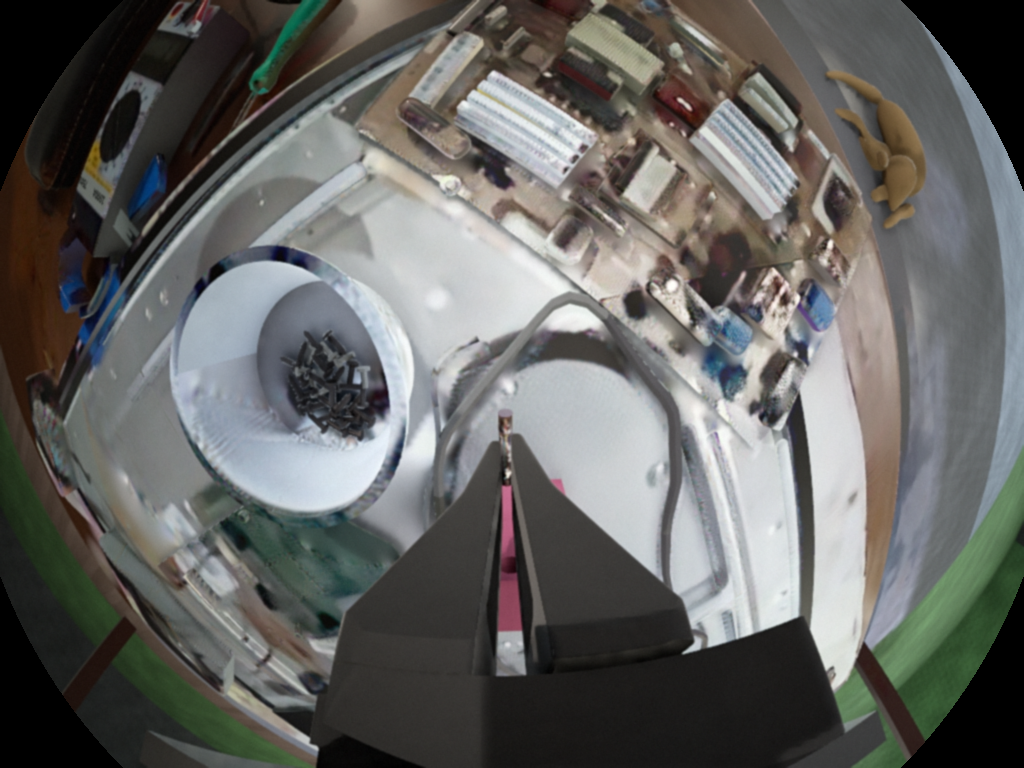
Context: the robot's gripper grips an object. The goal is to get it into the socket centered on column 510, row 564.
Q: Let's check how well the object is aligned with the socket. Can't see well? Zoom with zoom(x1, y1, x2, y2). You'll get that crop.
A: zoom(370, 350, 650, 630)
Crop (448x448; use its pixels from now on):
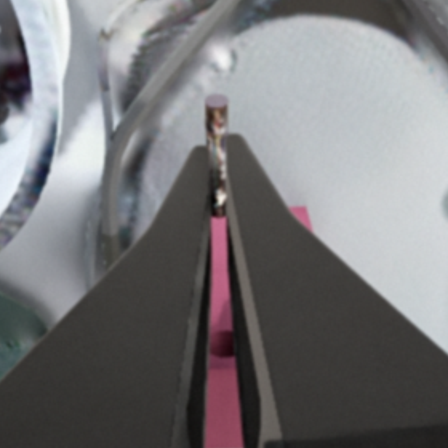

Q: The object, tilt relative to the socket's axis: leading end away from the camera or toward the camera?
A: Away

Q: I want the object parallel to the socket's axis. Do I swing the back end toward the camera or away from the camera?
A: Away

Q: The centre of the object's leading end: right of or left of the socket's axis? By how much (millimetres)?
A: 0 mm

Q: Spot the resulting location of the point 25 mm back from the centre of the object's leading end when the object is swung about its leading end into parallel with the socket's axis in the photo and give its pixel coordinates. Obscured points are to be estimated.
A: x=213, y=92

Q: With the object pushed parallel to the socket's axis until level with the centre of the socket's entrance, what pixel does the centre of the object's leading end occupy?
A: x=223, y=320

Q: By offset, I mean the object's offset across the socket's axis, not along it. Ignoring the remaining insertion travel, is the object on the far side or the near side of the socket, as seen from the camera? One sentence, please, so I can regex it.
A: It is on the far side.

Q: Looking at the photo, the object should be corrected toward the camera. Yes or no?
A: Yes

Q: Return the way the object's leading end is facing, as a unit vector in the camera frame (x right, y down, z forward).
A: [0.03, 0.91, 0.42]

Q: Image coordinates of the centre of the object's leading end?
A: x=218, y=211

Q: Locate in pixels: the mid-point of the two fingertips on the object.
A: x=217, y=162

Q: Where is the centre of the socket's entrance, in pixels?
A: x=225, y=343
